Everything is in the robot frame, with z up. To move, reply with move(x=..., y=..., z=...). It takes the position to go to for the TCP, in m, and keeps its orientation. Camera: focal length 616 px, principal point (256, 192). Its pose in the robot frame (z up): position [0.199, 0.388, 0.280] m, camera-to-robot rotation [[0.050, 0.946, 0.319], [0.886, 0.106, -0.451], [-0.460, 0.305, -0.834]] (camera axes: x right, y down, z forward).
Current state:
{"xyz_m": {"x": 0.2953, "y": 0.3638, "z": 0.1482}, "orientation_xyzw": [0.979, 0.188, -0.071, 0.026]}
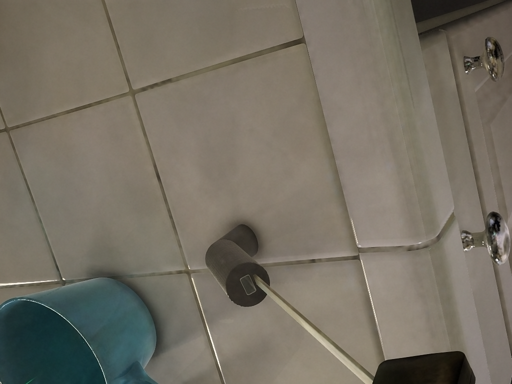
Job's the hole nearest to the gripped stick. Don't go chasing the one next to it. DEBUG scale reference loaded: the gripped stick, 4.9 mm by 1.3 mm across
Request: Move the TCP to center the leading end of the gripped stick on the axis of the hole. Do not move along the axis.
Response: move(x=0.2976, y=0.3615, z=0.1509)
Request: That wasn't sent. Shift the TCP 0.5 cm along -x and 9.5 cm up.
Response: move(x=0.2903, y=0.3638, z=0.2432)
